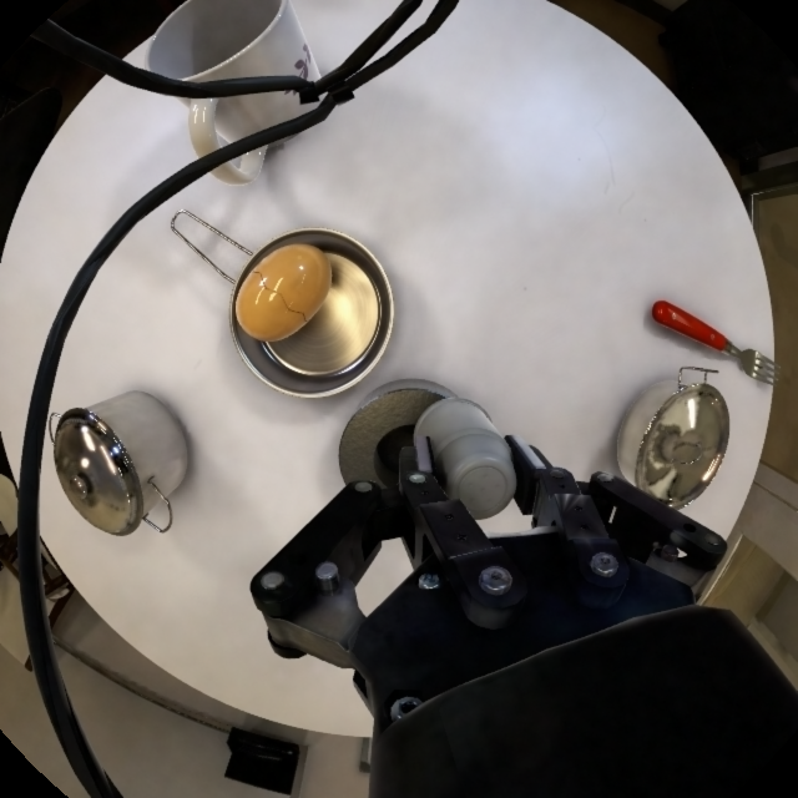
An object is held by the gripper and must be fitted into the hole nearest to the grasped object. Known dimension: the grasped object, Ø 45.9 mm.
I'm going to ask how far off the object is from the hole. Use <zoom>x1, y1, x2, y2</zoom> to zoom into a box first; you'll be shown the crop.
<zoom>320, 270, 630, 580</zoom>
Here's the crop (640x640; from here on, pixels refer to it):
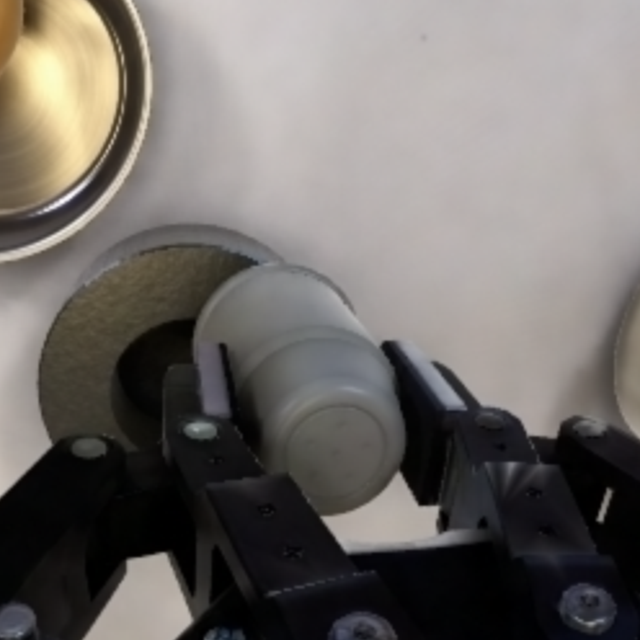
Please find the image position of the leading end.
(276, 343)
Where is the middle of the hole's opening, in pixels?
(190, 395)
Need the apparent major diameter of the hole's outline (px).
161 px
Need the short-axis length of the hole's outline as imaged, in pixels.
146 px
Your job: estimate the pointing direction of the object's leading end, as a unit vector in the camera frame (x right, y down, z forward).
[-0.01, -0.18, 0.98]
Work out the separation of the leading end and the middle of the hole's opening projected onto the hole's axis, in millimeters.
6.4 mm
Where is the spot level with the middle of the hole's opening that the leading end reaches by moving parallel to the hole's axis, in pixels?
(273, 335)
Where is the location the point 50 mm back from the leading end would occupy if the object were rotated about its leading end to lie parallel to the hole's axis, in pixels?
(306, 425)
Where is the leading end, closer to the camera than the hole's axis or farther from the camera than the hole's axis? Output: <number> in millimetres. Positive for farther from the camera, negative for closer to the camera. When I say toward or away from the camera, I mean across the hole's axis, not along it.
-13.1
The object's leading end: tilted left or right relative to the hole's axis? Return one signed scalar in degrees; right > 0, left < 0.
-2
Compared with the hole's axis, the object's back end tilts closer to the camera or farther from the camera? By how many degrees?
closer, 3°
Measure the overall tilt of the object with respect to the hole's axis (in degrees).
4°
